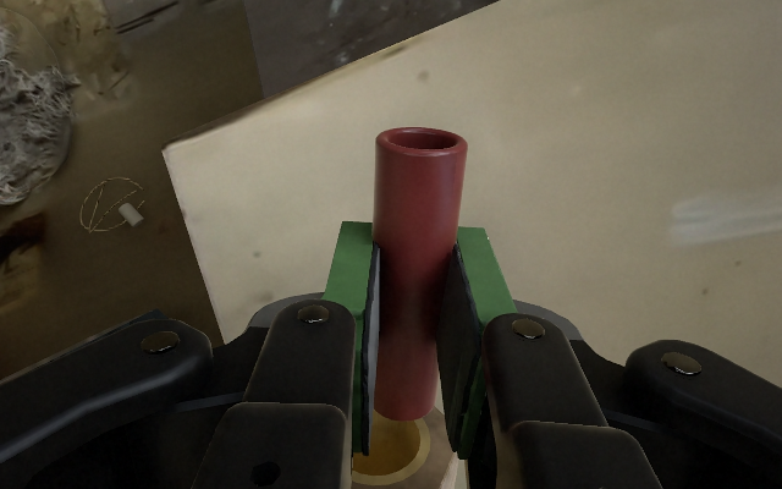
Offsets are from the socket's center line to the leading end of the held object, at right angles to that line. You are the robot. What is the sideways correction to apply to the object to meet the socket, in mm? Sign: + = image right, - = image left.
-5.6 mm
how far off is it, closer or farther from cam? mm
farther, 8.2 mm
